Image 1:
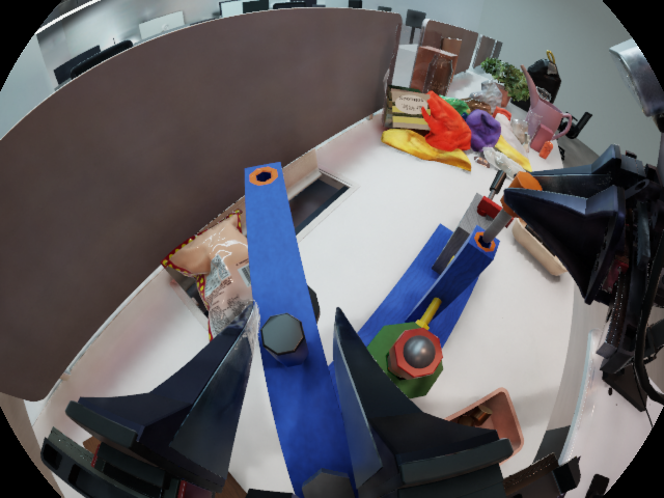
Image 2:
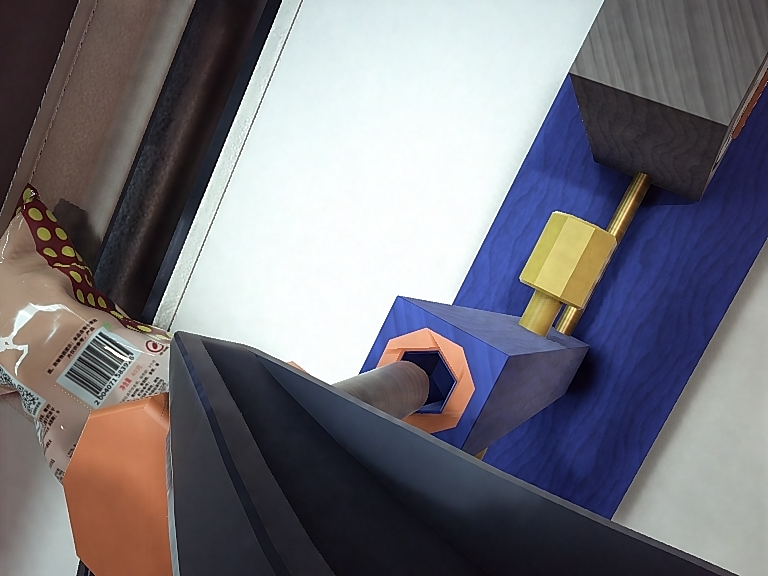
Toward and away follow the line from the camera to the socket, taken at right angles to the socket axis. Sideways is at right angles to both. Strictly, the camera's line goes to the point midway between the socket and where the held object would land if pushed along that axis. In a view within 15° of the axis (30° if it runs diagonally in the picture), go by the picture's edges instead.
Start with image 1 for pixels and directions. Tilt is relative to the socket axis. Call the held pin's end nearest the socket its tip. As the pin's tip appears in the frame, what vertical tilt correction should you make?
Tip tilted down
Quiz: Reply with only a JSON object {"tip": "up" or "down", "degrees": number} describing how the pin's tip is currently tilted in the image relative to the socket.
{"tip": "up", "degrees": 2}
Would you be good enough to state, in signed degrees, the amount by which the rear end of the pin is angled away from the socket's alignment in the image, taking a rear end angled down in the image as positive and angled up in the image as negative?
+2°
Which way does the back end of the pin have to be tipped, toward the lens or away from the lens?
Away from the lens
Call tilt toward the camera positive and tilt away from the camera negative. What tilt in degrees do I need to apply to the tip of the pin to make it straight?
+6°
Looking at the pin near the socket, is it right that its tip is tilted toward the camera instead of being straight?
No
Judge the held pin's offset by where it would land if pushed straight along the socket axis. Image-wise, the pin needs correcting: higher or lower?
Lower
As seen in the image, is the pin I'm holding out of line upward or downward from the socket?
upward
